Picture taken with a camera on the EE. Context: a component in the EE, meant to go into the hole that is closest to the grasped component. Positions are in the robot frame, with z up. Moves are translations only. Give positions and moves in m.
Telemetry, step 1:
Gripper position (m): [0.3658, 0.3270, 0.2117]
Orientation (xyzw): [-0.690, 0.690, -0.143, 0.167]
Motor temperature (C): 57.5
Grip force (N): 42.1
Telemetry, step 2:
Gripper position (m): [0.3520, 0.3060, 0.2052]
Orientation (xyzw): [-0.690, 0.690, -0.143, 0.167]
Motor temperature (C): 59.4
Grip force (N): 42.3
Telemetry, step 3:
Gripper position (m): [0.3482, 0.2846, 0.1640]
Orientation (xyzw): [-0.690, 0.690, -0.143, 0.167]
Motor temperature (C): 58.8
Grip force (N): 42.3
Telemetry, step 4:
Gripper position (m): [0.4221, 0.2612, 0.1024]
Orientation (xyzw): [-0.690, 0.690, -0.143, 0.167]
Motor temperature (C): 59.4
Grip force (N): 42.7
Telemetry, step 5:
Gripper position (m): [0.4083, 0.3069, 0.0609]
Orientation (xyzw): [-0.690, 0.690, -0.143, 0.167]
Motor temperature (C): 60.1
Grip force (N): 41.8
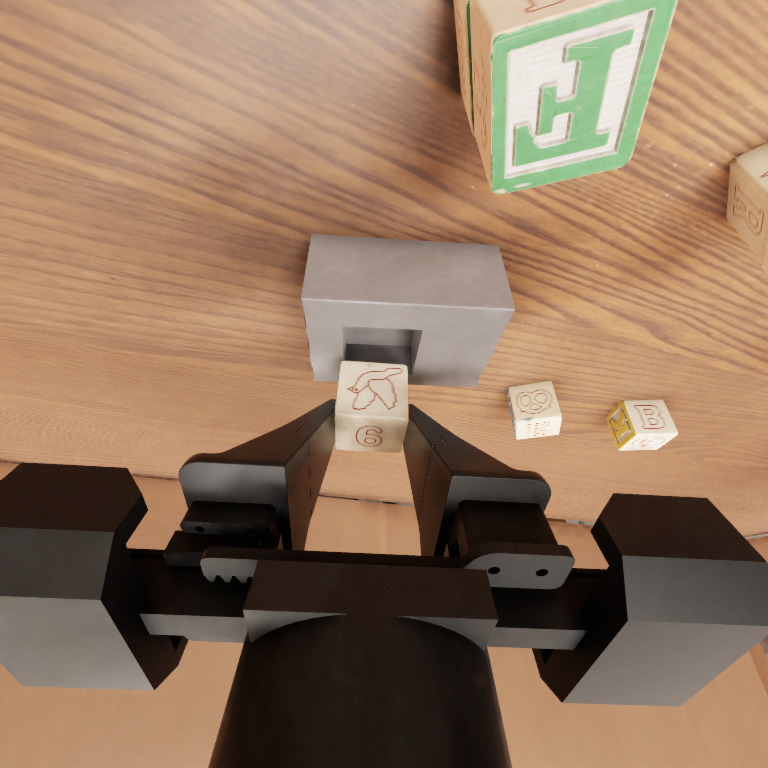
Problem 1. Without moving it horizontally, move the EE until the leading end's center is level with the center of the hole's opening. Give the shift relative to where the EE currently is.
[0.0000, 0.0000, -0.0074]
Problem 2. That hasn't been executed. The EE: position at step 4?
[0.4221, 0.2612, 0.1024]
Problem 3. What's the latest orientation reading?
[-0.690, 0.690, -0.143, 0.167]
